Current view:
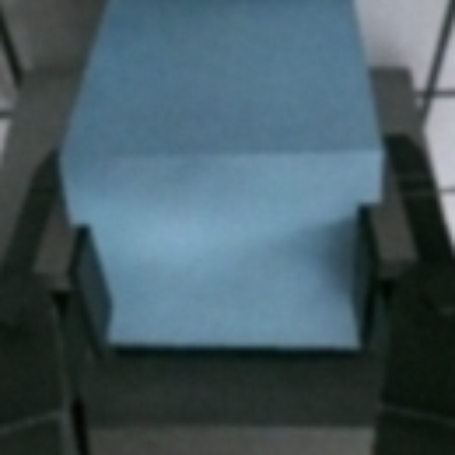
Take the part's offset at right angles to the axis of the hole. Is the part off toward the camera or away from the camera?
toward the camera

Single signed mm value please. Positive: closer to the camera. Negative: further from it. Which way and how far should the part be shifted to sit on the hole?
-2.7

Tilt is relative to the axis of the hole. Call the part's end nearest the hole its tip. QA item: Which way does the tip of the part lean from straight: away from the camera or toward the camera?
The tip leans 8° toward the camera.

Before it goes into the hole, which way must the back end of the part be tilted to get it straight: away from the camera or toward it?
The back end must be tilted 8° toward the camera.

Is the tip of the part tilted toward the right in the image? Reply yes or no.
yes
